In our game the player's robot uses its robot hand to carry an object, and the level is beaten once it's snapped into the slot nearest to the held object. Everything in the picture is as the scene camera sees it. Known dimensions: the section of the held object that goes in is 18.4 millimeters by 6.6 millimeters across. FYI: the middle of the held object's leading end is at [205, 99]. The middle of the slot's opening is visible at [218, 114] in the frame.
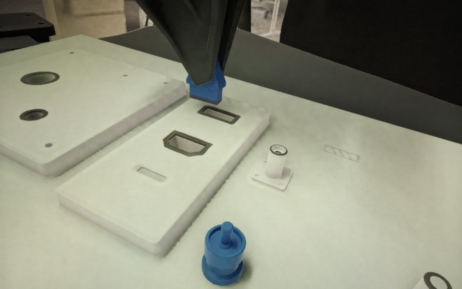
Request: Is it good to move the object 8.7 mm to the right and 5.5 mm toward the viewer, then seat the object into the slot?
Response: No. Roll the object 3 degrees clockwise, as seen from its back end. Then make that move, and slide it straight in.
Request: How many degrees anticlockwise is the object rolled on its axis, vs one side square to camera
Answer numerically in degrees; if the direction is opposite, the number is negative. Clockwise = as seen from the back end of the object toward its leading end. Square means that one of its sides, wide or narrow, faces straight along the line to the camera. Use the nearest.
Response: -27
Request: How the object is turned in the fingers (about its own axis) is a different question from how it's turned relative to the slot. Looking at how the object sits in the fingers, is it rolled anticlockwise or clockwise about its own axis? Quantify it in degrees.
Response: Anticlockwise, 7 degrees
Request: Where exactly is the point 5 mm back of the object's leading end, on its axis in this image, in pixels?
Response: [205, 91]
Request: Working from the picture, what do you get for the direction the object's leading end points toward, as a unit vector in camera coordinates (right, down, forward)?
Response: [-0.08, 0.82, 0.57]
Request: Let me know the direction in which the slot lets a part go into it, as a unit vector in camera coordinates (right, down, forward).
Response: [-0.10, 0.82, 0.57]
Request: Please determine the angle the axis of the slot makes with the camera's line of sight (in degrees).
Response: 61 degrees
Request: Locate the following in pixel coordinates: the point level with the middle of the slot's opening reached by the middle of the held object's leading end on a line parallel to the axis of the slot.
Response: [205, 108]
